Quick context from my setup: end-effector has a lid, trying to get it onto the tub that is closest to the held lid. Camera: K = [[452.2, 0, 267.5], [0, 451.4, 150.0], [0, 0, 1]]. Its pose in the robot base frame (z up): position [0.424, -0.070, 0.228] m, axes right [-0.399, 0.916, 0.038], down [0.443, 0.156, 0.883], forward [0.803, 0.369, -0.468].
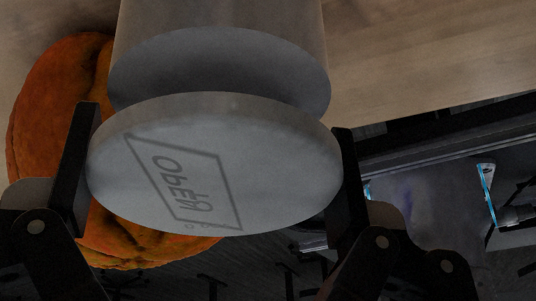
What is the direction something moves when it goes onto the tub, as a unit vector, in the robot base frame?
[0.00, 0.00, -1.00]
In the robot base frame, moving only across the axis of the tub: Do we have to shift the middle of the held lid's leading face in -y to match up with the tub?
yes
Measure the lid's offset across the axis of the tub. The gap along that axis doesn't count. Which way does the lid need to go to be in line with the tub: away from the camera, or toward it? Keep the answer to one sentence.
It needs to go toward the camera.
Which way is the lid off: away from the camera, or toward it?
away
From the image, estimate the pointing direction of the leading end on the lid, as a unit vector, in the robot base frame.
[0.06, 0.03, -1.00]
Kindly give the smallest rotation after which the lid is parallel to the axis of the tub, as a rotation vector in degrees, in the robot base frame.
[-1, 3, 0]
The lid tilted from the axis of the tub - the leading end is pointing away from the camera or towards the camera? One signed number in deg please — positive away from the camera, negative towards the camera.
3.7
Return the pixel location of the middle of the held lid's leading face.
(218, 168)
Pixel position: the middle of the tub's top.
(221, 103)
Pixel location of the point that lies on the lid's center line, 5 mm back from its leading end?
(218, 181)
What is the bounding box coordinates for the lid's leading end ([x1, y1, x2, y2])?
[88, 90, 341, 217]
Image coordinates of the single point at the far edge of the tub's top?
(220, 154)
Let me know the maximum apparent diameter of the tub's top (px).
223 px
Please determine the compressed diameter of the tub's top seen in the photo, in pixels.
126 px
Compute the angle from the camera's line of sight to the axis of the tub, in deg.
56.1 degrees
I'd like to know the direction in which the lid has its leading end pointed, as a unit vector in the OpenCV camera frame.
[-0.04, -0.85, 0.52]
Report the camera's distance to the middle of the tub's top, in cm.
15.4 cm
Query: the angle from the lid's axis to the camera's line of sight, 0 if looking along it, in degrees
60.5 degrees
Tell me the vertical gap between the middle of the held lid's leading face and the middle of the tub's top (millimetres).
22 mm
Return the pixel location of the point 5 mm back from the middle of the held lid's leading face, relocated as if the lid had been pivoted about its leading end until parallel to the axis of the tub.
(218, 182)
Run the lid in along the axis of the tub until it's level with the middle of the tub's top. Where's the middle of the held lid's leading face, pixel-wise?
(219, 111)
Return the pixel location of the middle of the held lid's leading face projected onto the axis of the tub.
(221, 160)
